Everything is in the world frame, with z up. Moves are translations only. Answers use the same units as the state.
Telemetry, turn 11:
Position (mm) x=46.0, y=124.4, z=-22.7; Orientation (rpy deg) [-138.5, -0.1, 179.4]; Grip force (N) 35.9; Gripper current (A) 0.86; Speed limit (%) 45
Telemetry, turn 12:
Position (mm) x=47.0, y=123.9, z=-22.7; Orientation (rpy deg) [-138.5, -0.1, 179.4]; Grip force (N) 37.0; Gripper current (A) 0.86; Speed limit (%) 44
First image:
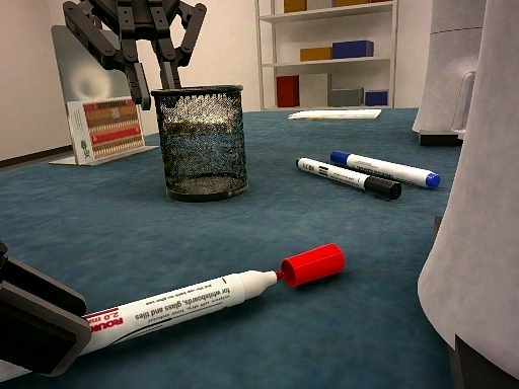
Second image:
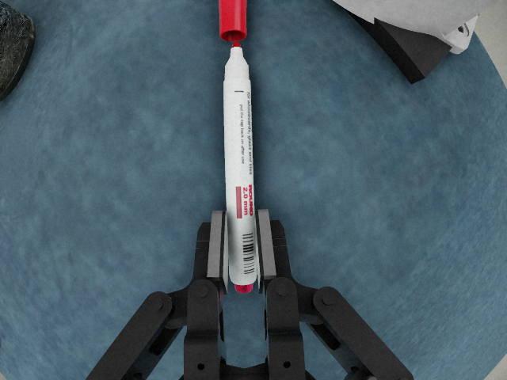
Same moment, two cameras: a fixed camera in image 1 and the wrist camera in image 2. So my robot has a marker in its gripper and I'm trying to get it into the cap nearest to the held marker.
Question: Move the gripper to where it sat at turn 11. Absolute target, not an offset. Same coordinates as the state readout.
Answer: x=46.0, y=124.4, z=-22.7
